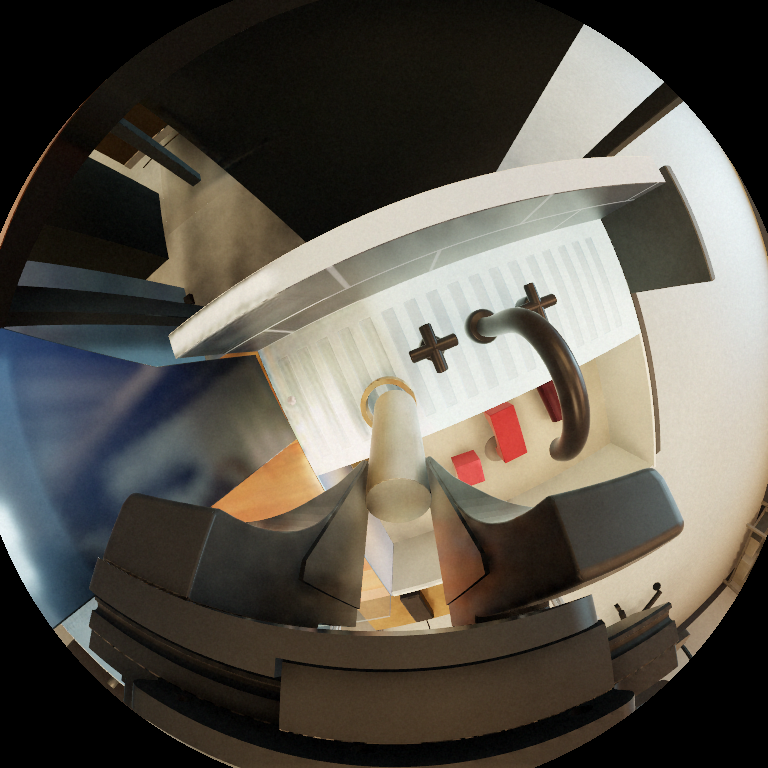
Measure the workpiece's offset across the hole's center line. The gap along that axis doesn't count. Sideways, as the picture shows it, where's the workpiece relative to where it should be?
Too far right
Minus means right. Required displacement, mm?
5 mm
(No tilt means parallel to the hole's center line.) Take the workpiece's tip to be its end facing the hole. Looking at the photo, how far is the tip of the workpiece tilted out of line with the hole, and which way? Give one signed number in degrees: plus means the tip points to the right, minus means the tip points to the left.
-2°
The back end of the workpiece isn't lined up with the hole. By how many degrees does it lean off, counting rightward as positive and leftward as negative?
+2°
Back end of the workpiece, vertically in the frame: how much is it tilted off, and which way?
15°, down
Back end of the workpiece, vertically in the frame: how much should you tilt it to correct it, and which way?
15°, up
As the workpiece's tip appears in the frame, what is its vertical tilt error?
Tip tilted up
